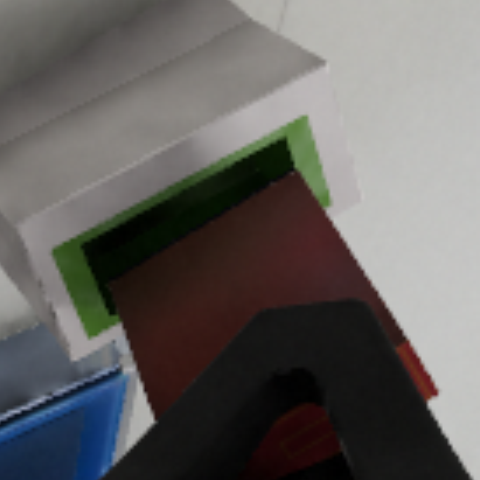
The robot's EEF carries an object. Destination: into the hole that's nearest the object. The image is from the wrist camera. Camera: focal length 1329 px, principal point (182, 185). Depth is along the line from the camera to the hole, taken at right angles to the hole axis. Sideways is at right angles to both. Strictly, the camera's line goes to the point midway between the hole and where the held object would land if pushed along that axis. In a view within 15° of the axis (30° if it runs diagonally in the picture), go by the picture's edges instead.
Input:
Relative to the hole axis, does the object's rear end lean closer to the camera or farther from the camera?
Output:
closer

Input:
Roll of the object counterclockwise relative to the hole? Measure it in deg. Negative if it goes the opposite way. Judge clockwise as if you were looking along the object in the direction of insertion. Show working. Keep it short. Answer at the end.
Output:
Across its leading end, its midline runs from (122, 302) to (309, 189)
Matched to the hole, that would run from (113, 285) to (317, 206)
So it's rolled about 12° counterclockwise
Final answer: 12

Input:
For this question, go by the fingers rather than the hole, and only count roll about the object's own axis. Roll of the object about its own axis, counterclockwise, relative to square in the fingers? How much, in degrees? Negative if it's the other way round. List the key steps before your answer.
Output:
Across its leading end, its midline runs from (122, 302) to (309, 189)
Square in the fingers, that would run from (114, 287) to (316, 204)
So it's rolled about 11° counterclockwise
Final answer: 11

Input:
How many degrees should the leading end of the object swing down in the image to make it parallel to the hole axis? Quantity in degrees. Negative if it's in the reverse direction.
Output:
12

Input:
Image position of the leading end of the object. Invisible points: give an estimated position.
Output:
(215, 246)

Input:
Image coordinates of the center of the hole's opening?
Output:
(198, 226)

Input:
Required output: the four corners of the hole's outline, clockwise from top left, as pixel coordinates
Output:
(80, 245), (285, 135), (307, 208), (110, 317)

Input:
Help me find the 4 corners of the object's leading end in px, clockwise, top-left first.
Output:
(105, 279), (294, 163), (324, 213), (139, 325)

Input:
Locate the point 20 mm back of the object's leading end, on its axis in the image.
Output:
(254, 325)

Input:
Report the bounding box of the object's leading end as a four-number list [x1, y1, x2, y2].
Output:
[105, 163, 324, 325]

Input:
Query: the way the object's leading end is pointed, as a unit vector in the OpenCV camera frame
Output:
[-0.24, -0.49, 0.84]

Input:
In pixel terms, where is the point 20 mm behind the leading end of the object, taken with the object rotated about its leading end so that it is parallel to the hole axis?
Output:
(283, 307)

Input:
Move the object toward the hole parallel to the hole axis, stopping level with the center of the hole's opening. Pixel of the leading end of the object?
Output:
(193, 225)
